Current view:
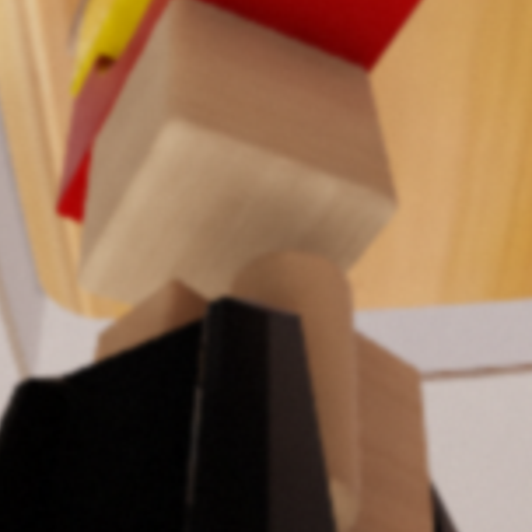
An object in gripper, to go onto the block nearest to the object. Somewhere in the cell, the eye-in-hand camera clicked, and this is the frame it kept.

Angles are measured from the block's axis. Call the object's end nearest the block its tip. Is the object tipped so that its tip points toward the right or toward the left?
Its tip points toward the right.

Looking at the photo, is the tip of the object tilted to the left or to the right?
To the right.

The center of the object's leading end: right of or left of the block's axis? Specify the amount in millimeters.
Right, 2.6 mm

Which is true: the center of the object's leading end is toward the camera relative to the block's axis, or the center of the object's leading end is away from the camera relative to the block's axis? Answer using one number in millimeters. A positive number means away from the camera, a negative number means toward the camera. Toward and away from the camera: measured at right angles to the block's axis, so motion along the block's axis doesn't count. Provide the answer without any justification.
+0.1

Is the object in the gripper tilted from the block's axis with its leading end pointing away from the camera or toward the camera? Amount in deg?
Away, 1°
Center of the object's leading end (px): x=261, y=351
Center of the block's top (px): x=232, y=254
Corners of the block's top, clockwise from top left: x=168, y=123, x=404, y=211, x=284, y=358, x=72, y=292
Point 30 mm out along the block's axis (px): x=240, y=473
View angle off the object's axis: 50°

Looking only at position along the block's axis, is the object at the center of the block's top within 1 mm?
No
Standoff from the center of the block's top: 14.7 mm
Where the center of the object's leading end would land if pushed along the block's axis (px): x=255, y=254
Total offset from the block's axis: 2.6 mm
